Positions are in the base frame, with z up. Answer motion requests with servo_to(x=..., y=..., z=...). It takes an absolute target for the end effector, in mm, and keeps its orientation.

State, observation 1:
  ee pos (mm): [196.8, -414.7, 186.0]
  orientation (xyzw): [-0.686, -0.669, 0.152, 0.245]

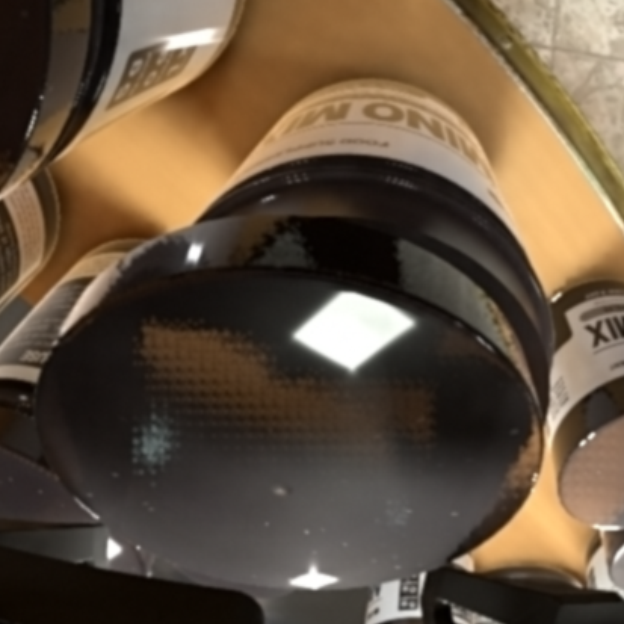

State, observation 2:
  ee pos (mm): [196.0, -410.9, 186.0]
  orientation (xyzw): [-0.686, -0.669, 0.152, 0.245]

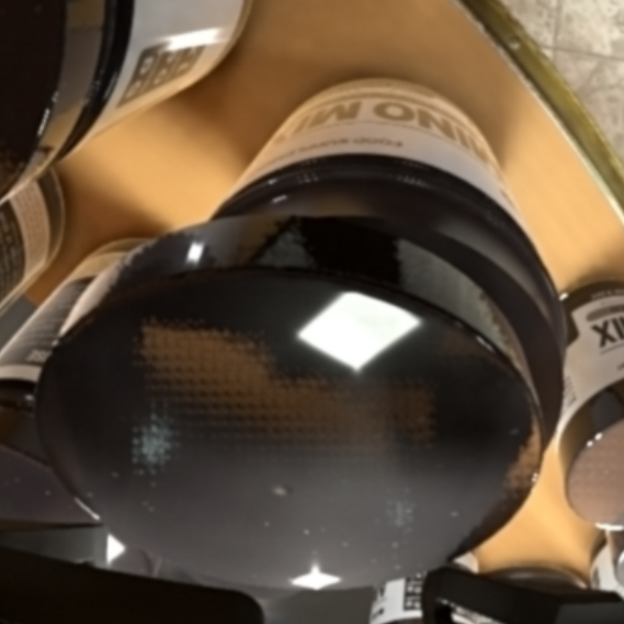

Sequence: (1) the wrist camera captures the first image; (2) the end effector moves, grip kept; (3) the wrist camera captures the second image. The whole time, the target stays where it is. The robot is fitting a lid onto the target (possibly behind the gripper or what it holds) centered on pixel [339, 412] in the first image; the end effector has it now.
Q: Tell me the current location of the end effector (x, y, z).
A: [196.0, -410.9, 186.0]
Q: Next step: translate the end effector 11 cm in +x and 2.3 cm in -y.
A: servo_to(x=306.0, y=-433.9, z=186.0)
